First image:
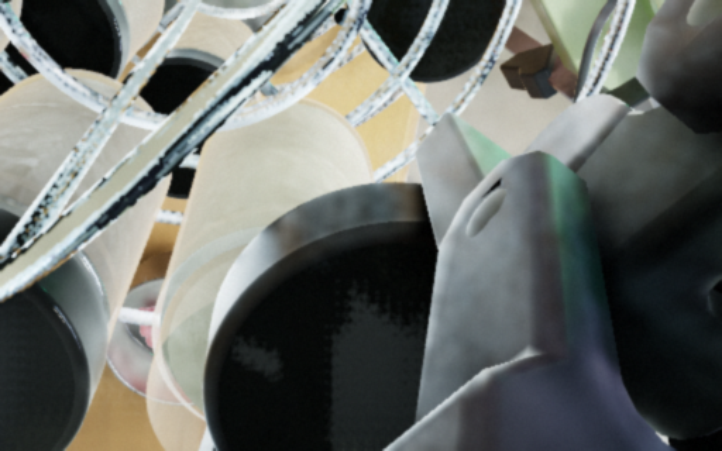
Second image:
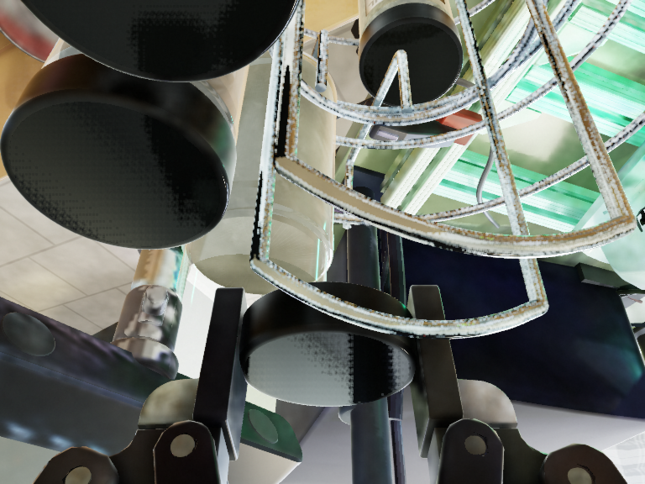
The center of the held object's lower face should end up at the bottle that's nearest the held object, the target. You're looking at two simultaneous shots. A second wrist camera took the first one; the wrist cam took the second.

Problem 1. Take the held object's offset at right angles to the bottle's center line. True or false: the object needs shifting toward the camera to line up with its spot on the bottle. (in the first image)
False

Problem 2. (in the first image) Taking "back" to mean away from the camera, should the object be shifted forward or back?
back

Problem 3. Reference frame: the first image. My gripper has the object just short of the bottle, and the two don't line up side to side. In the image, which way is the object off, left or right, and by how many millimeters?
Right, 14.6 mm

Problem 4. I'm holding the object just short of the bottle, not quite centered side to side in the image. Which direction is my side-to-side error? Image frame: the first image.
Rightward.
